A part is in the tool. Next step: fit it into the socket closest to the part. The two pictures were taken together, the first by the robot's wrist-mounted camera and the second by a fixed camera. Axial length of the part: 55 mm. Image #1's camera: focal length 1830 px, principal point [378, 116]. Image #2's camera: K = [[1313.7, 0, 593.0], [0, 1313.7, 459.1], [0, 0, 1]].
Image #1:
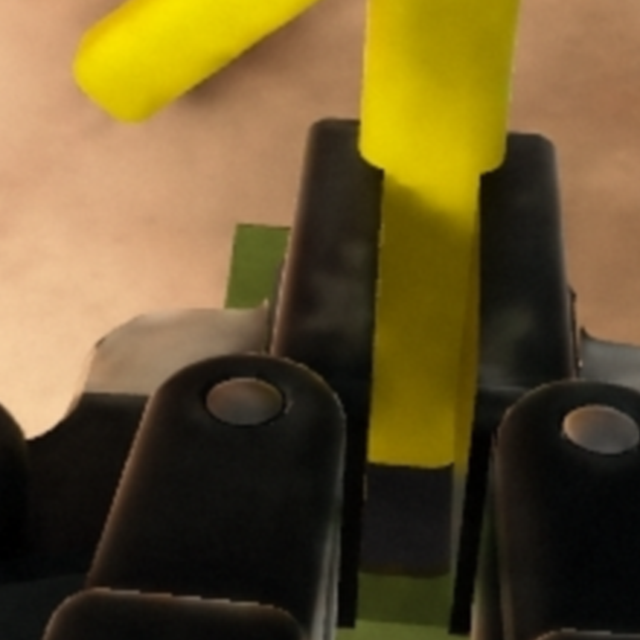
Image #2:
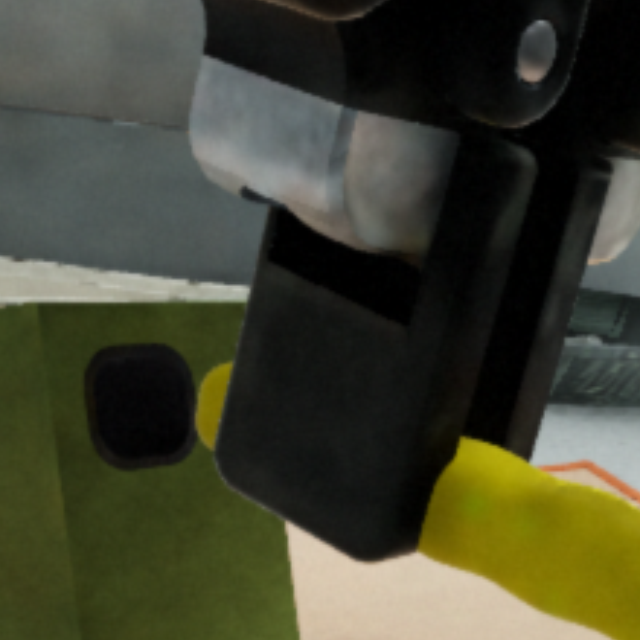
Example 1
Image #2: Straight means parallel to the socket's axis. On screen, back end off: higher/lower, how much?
Lower, 23°
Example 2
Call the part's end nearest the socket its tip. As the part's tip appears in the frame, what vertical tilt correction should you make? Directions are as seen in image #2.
Tip tilted down
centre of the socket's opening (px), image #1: [398, 508]
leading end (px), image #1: [406, 446]
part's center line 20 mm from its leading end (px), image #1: [422, 259]
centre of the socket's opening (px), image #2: [143, 406]
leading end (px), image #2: [226, 396]
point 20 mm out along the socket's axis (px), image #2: [279, 388]
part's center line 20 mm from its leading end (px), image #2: [373, 461]
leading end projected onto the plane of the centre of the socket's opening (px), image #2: [142, 407]
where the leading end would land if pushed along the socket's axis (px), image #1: [400, 507]
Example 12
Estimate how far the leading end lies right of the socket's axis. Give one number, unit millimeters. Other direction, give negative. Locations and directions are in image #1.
0
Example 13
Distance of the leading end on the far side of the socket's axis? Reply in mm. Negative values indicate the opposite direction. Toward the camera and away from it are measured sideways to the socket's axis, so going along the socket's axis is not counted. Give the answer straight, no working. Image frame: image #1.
0
